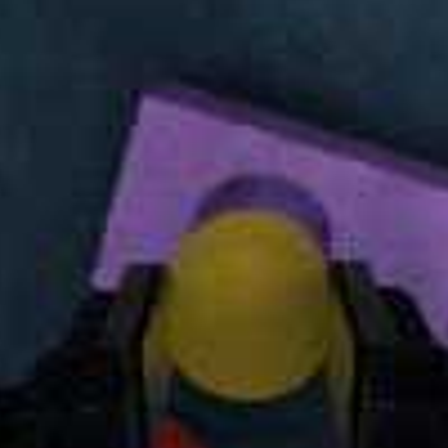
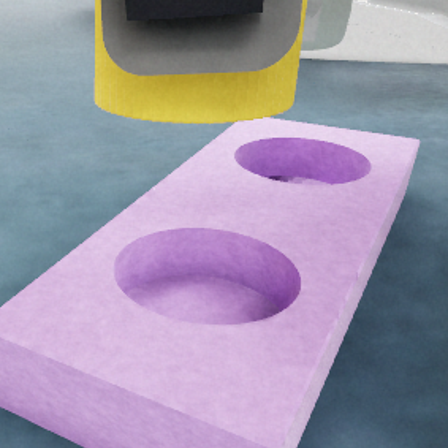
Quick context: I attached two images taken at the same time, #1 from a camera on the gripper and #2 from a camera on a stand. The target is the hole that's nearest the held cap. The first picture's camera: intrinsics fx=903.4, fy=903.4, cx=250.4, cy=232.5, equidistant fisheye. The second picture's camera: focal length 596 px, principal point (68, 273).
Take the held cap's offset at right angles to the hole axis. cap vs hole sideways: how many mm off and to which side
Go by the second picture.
4.7 mm, left

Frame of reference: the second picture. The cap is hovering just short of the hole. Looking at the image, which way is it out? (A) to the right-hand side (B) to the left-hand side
B

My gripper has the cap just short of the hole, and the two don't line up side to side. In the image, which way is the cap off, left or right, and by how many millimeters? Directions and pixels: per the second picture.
Left, 4.7 mm

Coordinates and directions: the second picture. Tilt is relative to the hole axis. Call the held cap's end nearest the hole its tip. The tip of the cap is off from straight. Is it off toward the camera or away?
toward

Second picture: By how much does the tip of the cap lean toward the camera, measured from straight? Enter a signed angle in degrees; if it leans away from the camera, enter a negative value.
4.0°

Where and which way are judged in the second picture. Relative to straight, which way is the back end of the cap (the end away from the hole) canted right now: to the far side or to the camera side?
Far side
